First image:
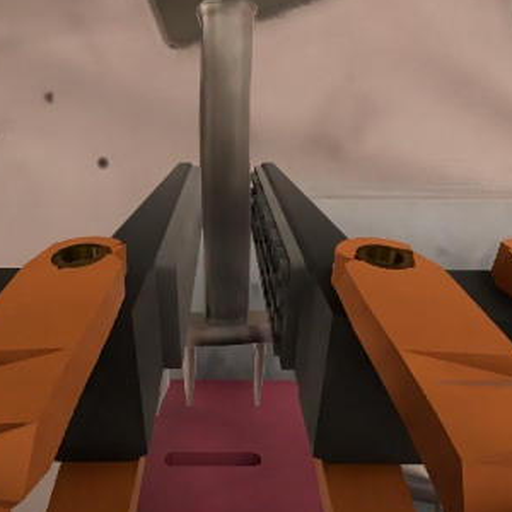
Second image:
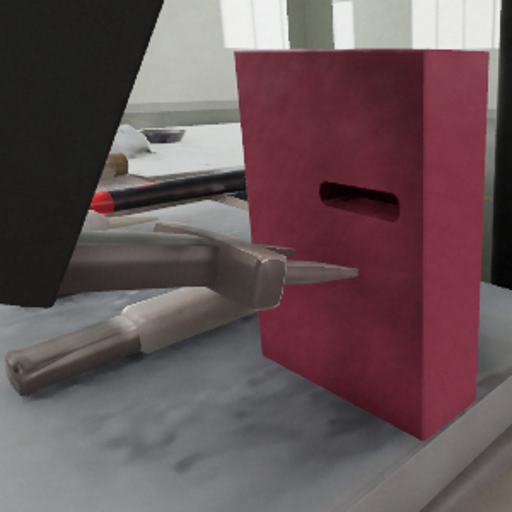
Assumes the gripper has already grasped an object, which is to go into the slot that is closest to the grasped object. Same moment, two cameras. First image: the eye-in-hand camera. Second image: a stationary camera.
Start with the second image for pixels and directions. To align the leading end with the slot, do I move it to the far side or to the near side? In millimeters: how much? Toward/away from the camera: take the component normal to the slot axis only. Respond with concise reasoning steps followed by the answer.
The second image: leading end at [323, 261], slot at [357, 199]
The first image: leading end at [222, 405], slot at [212, 459]
Let g be the gap along the axis, d the offset away from the second image's camera, and s the offset downward in the second image
s ≈ 13.2 mm
In the second image it looks 12.3 mm out along the axis: 0.75 g + 0.66 d - 0.04 s = 12.3
In the first image it looks 3.6 mm across the axis (right is positive): 0.94 d - 0.34 s = 3.6
Solving: g = 9.5 mm, d = 8.6 mm
Answer: Near side, 8.6 mm
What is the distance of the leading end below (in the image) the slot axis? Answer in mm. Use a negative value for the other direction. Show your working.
Leading end at [323, 261], slot at [357, 199]
Gap along the axis ≈ 9.6 mm
Pushed straight in, it lands at [351, 252]
Its miss has a component of 49.1 px toward the bottom of the picture
Scale that way ≈ 3.72 px/mm
Offset = 49.1 / 3.72 = 13.2 mm
Answer: 13.2
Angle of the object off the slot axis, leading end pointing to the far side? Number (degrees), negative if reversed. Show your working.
If it were straight, the object would be seen about 54° from end-on
It's seen about 48° from end-on
Its back end leans 54 - 48 = 6° to the near side, so its leading end points to the far side
Answer: 6
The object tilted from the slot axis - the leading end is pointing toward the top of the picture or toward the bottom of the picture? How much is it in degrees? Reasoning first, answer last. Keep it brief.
Leading end at [323, 261]
50 mm back along its center line: [120, 264]
If it were straight, that would be at [120, 328]
The difference has a component of 62.5 px toward the top of the picture
At about 5.26 px/mm, that's 62.5 / 5.26 = 11.9 mm
Its back end leans asin(11.9 / 50) = 14° that way, so its leading end points toward the bottom of the picture
Answer: Down, 14°
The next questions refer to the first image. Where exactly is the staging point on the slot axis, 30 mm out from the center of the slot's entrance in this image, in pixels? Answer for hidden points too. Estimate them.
[213, 361]
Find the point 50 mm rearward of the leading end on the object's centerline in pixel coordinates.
[222, 272]
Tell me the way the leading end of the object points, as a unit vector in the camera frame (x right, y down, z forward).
[0.00, 0.98, 0.19]
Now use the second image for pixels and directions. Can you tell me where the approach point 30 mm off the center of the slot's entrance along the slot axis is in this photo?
[257, 223]
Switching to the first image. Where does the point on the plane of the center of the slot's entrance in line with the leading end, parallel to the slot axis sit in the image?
[222, 432]
